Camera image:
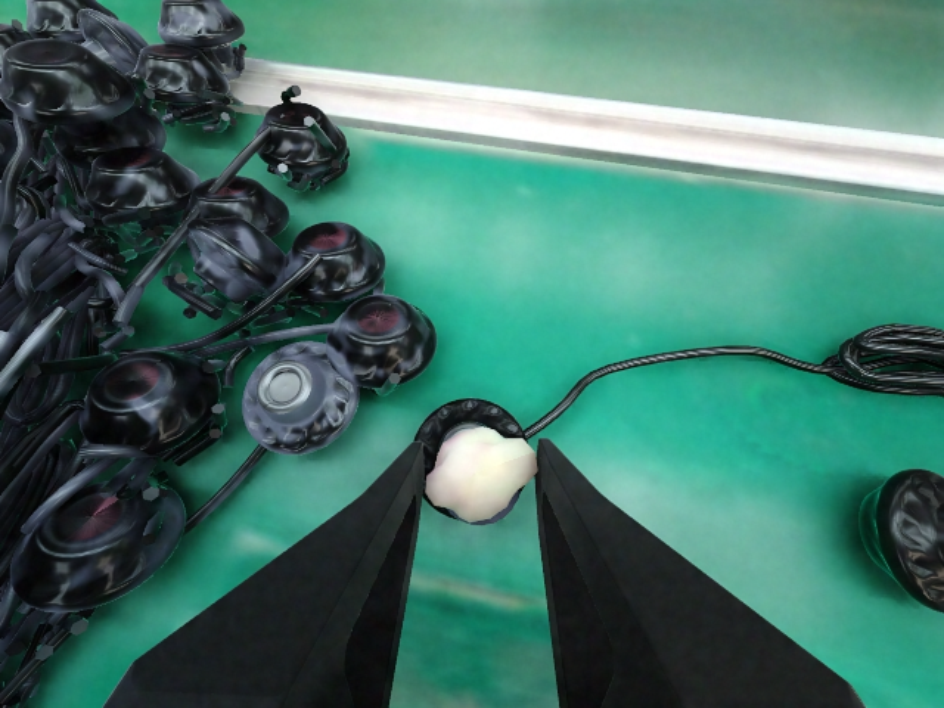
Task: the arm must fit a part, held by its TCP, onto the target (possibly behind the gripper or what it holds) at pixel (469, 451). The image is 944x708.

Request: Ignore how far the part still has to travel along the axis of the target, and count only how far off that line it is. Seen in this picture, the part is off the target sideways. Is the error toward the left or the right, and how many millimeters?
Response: Toward the right, 3.0 mm
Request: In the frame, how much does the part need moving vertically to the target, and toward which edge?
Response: 8.8 mm, toward the top edge
